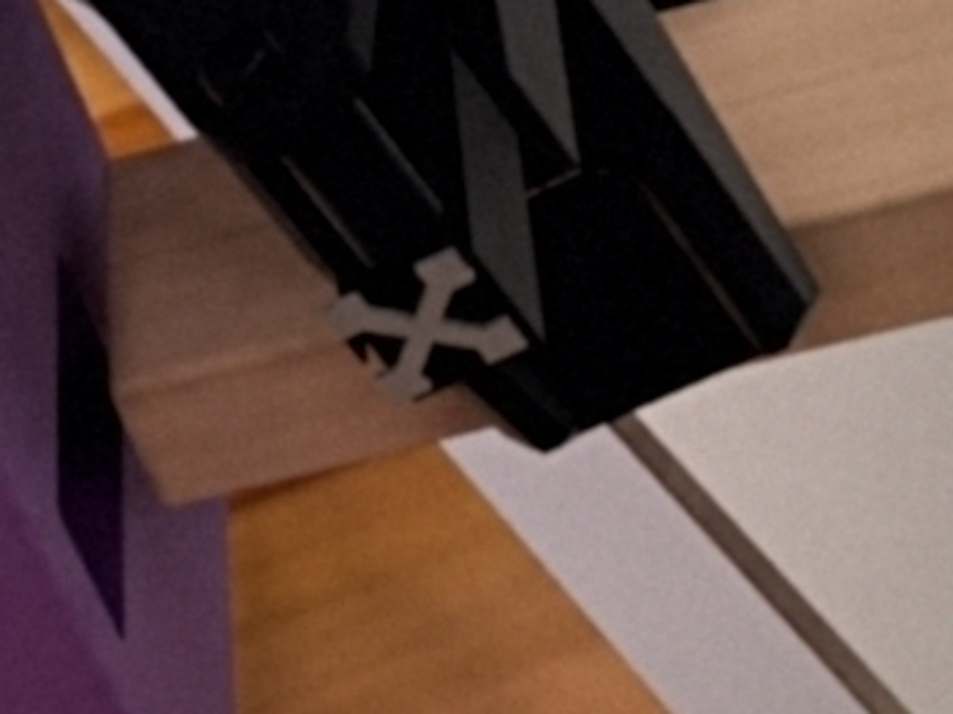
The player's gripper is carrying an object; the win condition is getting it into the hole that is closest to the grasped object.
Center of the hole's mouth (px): (90, 444)
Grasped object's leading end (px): (131, 332)
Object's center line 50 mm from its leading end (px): (717, 183)
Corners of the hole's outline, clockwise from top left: (57, 248), (121, 383), (125, 648), (56, 512)
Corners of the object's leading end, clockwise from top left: (99, 155), (154, 277), (163, 514), (105, 391)
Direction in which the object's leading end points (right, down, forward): [-0.95, 0.24, 0.22]
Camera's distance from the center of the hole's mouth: 32.7 cm
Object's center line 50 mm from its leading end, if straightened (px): (717, 185)
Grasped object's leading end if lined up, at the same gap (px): (130, 435)
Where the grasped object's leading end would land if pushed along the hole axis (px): (92, 342)
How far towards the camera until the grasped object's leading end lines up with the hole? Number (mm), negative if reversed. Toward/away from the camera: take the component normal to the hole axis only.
10
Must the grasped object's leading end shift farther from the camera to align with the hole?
No
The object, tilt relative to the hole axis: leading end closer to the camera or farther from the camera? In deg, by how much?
Closer, 1°
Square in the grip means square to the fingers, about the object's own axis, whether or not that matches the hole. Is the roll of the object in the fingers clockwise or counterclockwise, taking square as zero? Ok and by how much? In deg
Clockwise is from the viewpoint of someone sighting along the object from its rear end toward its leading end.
Counterclockwise, 1°
